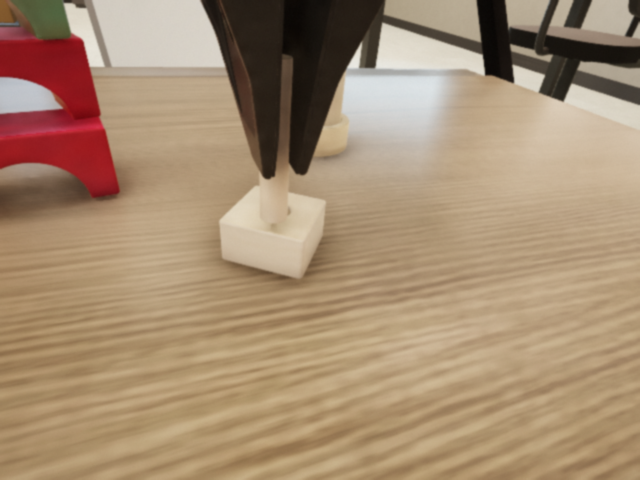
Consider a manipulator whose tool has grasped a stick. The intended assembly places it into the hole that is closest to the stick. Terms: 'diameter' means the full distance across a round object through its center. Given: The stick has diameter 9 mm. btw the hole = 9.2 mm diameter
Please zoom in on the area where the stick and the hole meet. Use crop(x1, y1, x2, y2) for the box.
crop(200, 150, 340, 290)
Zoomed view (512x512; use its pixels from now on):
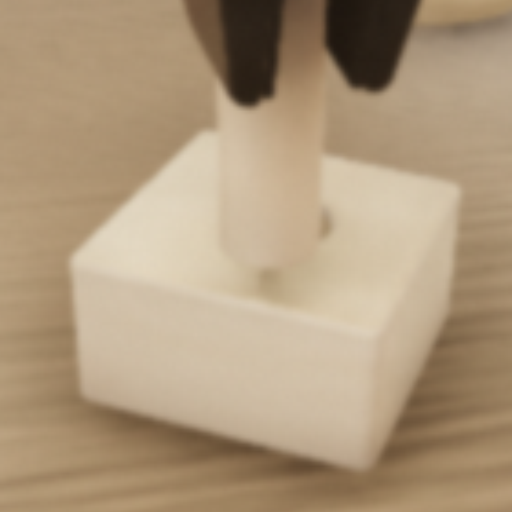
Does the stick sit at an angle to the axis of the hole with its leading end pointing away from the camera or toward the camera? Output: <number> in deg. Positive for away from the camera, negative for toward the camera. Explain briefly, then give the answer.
Leading end at [269, 246]
10 mm back along its center line: [270, 144]
If it were straight, that would be at [270, 147]
The difference has a component of 2.5 px away from the camera
At about 5.51 px/mm, that's 2.5 / 5.51 = 0.5 mm
Its upper end leans asin(0.5 / 10) = 3° that way, so its leading end points toward the camera
So: -3
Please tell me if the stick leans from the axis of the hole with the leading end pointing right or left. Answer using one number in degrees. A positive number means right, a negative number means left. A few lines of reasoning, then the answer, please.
Leading end at [269, 246]
10 mm back along its center line: [270, 144]
If it were straight, that would be at [270, 147]
The difference has a component of 0.1 px right
At about 11.7 px/mm, that's 0.1 / 11.7 = 0.0 mm
Its upper end leans asin(0.0 / 10) = 0° that way
So: 0
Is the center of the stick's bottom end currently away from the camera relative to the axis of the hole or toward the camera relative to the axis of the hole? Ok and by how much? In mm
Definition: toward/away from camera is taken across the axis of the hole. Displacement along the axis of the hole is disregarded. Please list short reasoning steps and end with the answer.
Leading end at [269, 246], hole at [284, 218]
Gap along the axis ≈ 3.2 mm
Pushed straight in, it lands at [268, 276]
Its miss has a component of 58.4 px toward the camera
Scale that way ≈ 5.63 px/mm
Offset = 58.4 / 5.63 = 10.4 mm
So: toward, 10.4 mm
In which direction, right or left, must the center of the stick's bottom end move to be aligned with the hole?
right
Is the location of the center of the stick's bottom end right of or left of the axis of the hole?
left
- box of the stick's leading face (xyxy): [218, 222, 319, 271]
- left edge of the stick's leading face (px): [218, 244]
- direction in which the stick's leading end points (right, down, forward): [-0.08, 0.84, 0.53]
